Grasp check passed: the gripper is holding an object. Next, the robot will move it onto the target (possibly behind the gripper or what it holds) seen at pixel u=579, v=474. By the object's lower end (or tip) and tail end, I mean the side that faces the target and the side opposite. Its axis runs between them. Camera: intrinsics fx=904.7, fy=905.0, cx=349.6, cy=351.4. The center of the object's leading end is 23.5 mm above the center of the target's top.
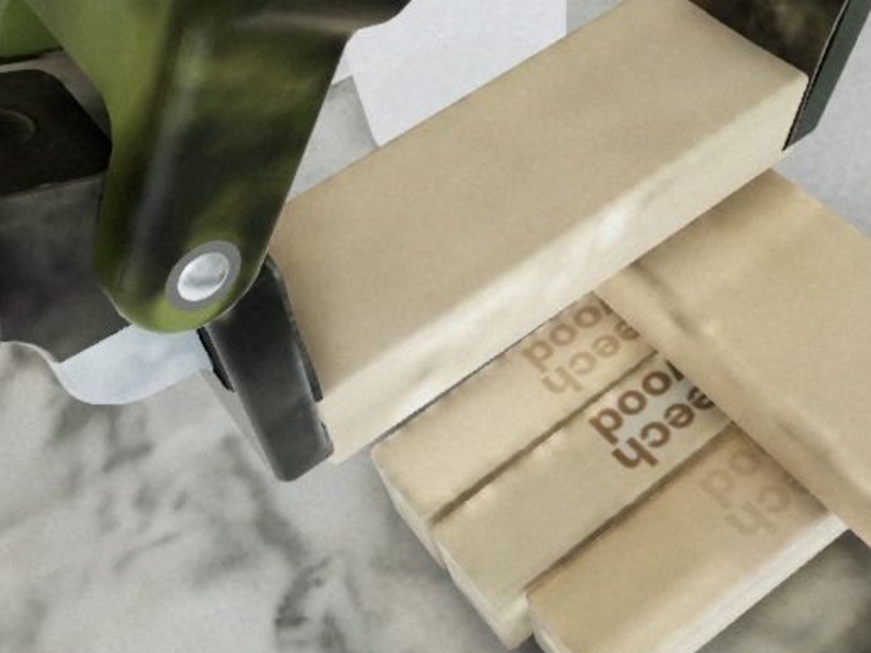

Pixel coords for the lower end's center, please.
(515, 238)
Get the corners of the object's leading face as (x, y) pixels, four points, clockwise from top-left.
(224, 327), (655, 59), (794, 153), (335, 469)
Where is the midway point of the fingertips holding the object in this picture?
(514, 284)
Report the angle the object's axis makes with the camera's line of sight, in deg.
40°
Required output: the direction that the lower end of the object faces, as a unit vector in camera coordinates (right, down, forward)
[0.11, 0.54, 0.84]
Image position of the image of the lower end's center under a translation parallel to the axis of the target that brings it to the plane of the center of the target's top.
(527, 332)
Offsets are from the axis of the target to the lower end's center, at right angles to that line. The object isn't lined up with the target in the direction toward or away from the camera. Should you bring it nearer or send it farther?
Nearer
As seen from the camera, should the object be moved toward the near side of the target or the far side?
near
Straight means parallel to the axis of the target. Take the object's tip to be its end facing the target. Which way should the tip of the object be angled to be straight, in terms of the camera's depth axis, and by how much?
Away from the camera, 2°
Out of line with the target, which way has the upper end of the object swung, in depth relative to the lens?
Away from the lens
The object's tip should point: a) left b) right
b
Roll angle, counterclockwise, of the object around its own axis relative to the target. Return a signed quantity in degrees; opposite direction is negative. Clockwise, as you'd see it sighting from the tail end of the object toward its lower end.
1
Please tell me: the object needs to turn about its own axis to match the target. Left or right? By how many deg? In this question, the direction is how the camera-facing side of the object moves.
left, 1°
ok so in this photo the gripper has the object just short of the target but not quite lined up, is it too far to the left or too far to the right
too far to the left
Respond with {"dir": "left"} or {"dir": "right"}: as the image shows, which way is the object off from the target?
{"dir": "left"}
